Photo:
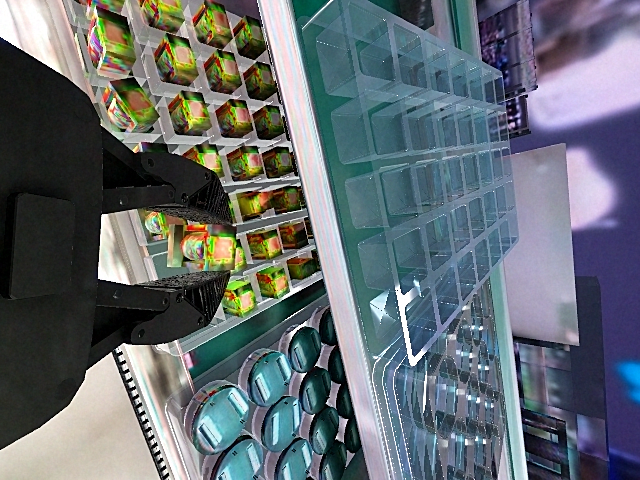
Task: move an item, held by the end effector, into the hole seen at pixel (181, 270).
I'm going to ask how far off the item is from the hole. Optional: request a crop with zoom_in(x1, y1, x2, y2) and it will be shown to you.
zoom_in(110, 160, 280, 330)
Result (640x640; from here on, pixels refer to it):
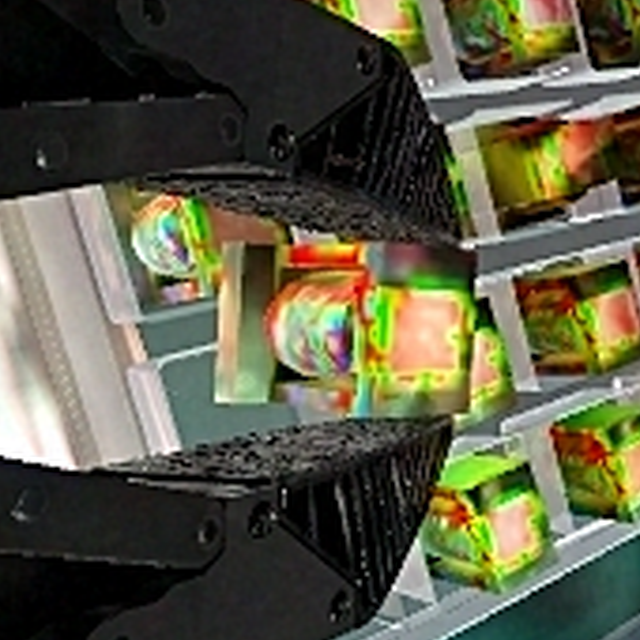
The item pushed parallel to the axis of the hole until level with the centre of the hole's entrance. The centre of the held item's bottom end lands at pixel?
(234, 329)
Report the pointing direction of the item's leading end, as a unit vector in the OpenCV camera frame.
[-0.80, -0.02, 0.61]
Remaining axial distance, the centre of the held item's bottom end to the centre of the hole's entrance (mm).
36.2 mm
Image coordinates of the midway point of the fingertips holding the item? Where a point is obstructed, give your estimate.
(437, 330)
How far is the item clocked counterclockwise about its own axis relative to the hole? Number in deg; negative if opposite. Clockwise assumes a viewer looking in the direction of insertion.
-16
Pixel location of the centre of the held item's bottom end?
(293, 323)
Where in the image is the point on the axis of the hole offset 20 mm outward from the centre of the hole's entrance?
(300, 417)
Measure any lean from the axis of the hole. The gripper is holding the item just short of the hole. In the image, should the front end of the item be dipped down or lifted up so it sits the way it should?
down
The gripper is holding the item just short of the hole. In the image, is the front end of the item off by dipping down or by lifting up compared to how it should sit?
up
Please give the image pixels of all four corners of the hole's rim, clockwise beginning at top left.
(153, 360), (325, 316), (366, 463), (203, 524)
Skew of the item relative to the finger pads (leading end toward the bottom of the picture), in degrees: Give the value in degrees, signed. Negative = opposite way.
-1
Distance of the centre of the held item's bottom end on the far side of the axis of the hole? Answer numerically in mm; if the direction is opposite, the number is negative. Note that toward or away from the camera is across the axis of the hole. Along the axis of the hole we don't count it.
-7.7
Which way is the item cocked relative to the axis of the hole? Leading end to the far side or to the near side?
Near side
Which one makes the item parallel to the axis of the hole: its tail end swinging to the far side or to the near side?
Near side
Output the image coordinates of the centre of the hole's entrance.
(267, 415)
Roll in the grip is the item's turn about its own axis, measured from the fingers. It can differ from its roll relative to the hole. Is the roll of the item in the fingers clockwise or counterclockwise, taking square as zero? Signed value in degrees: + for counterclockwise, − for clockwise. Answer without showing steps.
0
